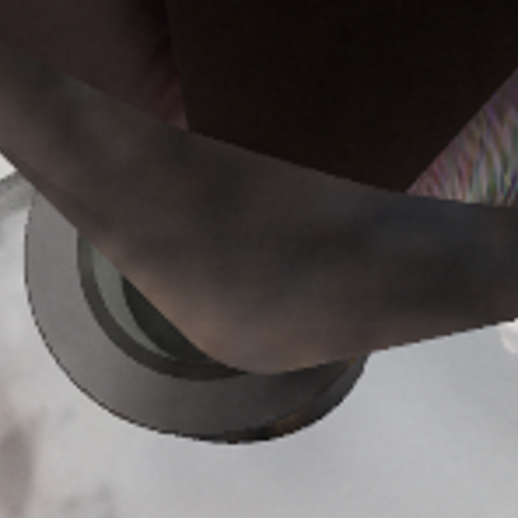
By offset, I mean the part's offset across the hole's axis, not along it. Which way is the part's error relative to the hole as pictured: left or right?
Right
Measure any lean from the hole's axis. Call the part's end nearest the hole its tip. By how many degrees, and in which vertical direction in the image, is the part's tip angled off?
2° up
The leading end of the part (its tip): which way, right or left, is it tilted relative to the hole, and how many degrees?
Left, 6°
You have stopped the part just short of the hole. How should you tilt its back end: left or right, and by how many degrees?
Left, 6°
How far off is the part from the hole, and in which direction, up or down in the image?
3.8 mm down
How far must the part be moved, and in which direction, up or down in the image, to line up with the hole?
3.8 mm up
